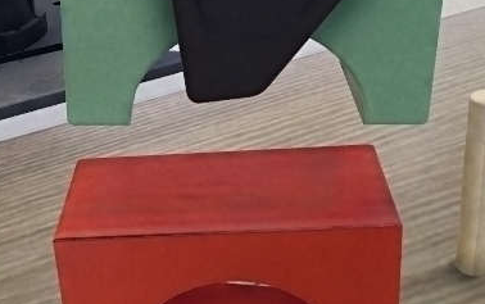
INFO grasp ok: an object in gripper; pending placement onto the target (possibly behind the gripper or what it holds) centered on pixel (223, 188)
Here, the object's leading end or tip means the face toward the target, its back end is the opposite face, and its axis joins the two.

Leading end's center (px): (241, 91)
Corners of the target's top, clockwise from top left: (73, 157), (374, 141), (406, 225), (50, 241)
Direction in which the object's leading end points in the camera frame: [0.03, 0.89, 0.45]
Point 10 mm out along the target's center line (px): (220, 140)
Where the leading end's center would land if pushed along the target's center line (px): (245, 167)
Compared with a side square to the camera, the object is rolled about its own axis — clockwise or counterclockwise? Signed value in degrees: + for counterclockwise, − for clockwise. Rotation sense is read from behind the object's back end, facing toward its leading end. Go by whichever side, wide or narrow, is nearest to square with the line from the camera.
3
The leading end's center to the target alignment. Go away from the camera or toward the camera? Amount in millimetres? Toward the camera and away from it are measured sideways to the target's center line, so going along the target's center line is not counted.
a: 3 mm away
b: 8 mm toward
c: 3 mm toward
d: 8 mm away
b
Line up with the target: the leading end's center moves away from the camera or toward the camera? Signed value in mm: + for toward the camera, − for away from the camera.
8
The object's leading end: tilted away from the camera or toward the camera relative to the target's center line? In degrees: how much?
0°
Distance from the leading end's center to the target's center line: 9 mm
